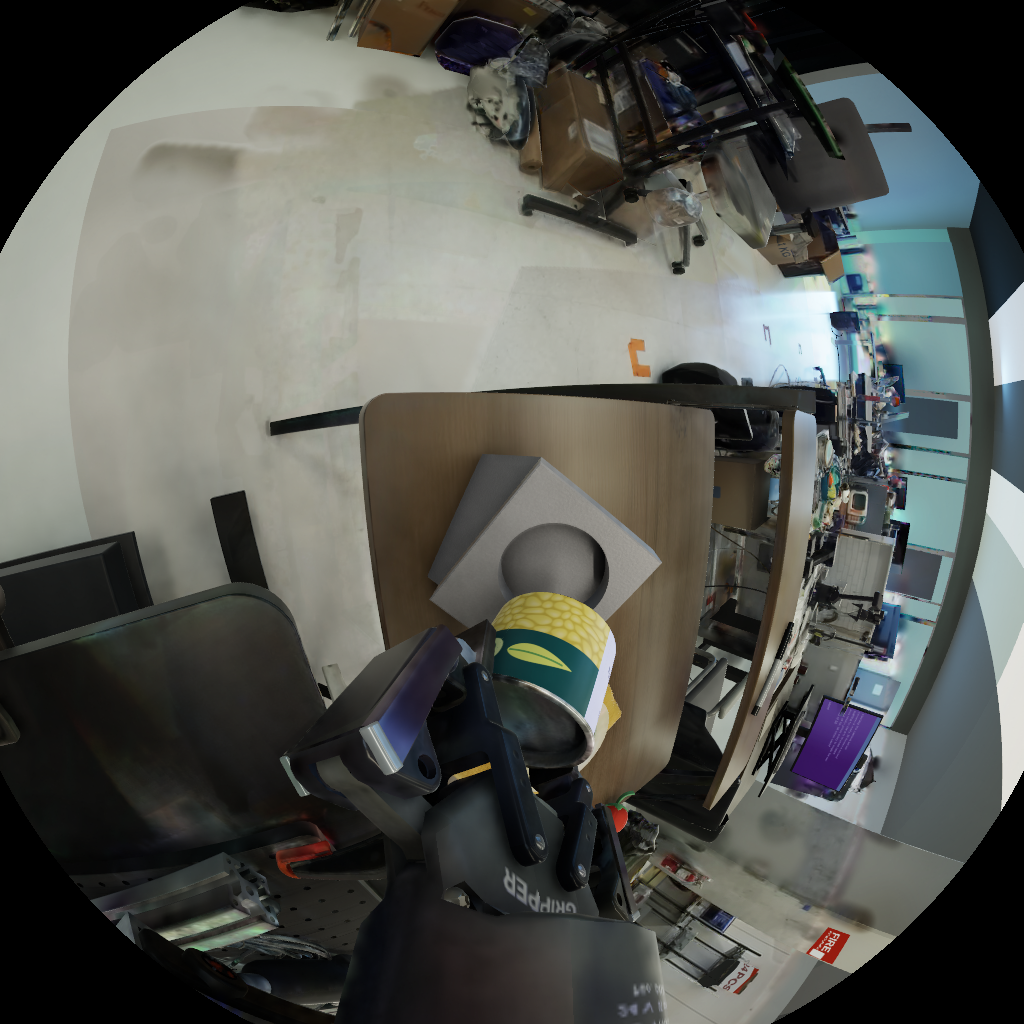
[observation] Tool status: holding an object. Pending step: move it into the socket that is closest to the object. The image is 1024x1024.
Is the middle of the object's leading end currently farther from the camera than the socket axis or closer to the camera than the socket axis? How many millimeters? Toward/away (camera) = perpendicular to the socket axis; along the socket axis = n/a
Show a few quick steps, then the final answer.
Leading end at x=554, y=641, socket at x=553, y=576
Gap along the axis ≈ 37.2 mm
Pushed straight in, it lands at x=554, y=607
Its miss has a component of 30.3 px farther from the camera
Scale that way ≈ 1.54 px/mm
Offset = 30.3 / 1.54 = 19.7 mm
Answer: 19.7 mm farther
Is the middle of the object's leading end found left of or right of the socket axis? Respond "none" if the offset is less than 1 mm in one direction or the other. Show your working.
Leading end at x=554, y=641, socket at x=553, y=576
Gap along the axis ≈ 37.2 mm
Pushed straight in, it lands at x=554, y=607
Its miss has a component of 0.2 px right
Scale that way ≈ 1.73 px/mm
Offset = 0.2 / 1.73 = 0.1 mm
Answer: none
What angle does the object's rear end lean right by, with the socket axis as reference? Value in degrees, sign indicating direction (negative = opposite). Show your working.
Leading end at x=554, y=641
50 mm back along its center line: x=519, y=718
If it were straight, that would be at x=553, y=708
The difference has a component of 35.2 px left
At about 2.46 px/mm, that's 35.2 / 2.46 = 14.3 mm
Its rear end leans asin(14.3 / 50) = 17° that way, so its leading end points right
Answer: -17
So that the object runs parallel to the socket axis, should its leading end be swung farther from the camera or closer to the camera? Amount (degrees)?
11° farther
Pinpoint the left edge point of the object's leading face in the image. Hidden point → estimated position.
x=496, y=629
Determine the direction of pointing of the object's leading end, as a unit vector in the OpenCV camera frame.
[0.36, -0.42, 0.83]
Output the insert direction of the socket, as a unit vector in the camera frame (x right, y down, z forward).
[0.09, -0.25, 0.96]
